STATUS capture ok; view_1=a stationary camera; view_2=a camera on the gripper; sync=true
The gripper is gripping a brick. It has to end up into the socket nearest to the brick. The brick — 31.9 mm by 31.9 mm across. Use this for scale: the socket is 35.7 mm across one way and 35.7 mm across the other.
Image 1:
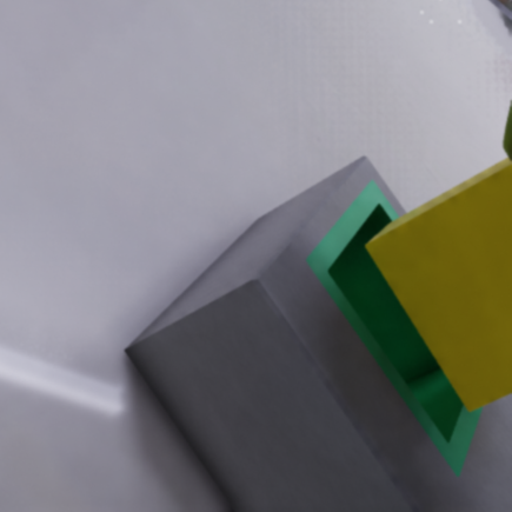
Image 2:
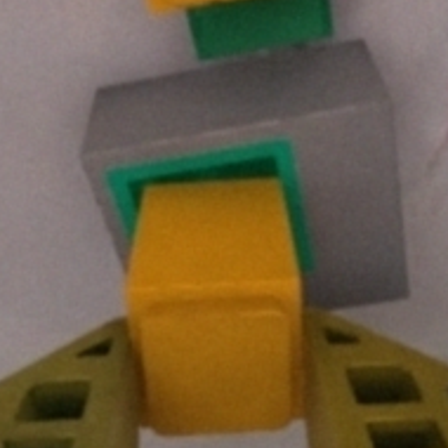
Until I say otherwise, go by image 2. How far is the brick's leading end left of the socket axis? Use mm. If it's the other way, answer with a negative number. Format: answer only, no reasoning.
-0.2

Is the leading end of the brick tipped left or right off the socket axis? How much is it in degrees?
1° right

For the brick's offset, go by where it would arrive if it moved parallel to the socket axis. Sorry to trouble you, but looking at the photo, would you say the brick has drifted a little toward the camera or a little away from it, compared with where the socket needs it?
away

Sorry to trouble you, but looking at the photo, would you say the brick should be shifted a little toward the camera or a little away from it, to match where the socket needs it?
toward

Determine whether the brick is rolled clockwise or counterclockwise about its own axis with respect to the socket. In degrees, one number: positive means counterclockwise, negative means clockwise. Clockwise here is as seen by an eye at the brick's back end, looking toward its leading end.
-8

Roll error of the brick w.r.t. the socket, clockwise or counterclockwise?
Clockwise

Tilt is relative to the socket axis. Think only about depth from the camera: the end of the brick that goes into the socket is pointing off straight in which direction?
Away from the camera

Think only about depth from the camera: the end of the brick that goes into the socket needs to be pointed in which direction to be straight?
Toward the camera
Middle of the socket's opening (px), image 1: (411, 313)
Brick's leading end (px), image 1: (425, 309)
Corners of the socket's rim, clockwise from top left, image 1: (379, 202), (483, 350), (448, 444), (327, 271)
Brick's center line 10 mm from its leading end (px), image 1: (476, 283)
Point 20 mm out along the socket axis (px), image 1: (509, 267)
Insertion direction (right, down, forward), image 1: [-0.65, 0.48, 0.59]
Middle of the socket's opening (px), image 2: (214, 223)
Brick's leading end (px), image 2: (216, 240)
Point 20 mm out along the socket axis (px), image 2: (217, 289)
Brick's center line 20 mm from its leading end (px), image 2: (216, 293)
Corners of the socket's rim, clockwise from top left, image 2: (125, 181), (274, 154), (296, 262), (161, 284)
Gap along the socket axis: 3.7 mm
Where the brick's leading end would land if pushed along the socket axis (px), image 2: (215, 229)
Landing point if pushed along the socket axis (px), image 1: (408, 317)
